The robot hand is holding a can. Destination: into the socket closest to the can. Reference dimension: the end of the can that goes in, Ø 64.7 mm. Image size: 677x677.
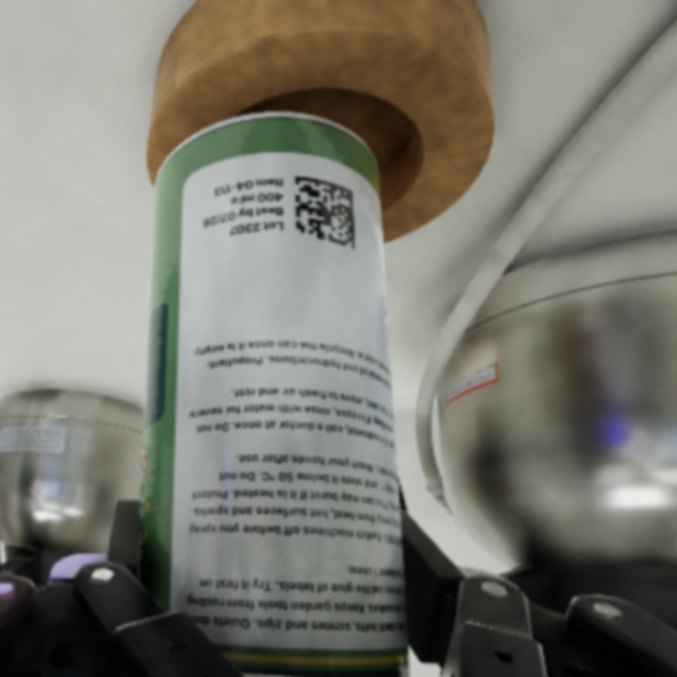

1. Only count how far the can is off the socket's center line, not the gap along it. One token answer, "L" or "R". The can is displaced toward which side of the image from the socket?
L
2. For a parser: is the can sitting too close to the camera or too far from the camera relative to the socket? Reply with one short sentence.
It is too close to the camera.
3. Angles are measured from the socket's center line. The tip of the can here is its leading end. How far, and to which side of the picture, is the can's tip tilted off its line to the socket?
3° to the left
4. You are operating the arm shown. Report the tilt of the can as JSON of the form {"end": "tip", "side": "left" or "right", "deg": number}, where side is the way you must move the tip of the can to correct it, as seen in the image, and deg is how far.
{"end": "tip", "side": "right", "deg": 3}
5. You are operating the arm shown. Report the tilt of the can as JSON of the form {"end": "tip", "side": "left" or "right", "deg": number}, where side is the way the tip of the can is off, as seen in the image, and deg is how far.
{"end": "tip", "side": "left", "deg": 3}
